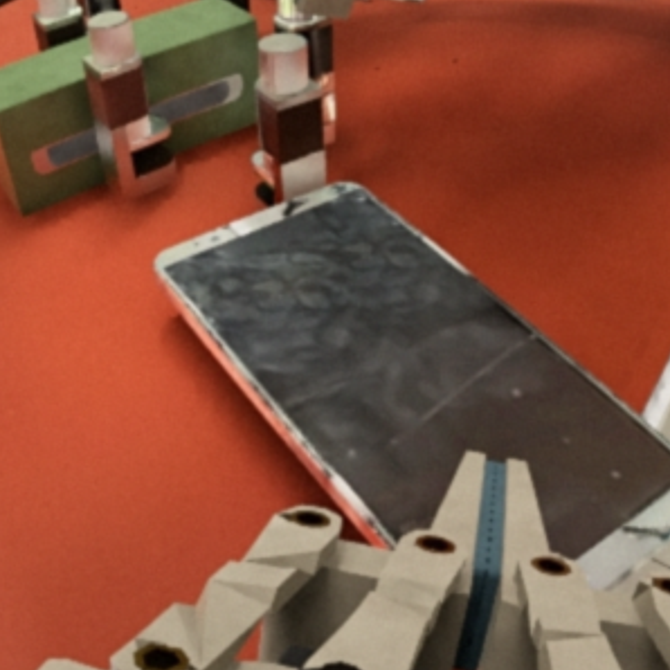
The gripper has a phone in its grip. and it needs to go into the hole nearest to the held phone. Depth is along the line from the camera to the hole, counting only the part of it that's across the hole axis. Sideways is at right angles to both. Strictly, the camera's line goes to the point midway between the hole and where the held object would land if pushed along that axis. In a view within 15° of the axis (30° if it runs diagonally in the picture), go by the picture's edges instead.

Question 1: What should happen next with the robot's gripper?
Move the phone 3.1 mm nearer to the camera. Then push it straight in.
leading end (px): [253, 223]
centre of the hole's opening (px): [142, 121]
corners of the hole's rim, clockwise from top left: [46, 147], [228, 78], [230, 99], [51, 169]
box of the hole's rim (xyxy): [46, 78, 230, 169]
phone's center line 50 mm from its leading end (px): [343, 310]
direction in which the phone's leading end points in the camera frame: [-0.56, -0.58, 0.59]
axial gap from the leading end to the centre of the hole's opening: 77.9 mm
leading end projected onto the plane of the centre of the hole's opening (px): [146, 126]
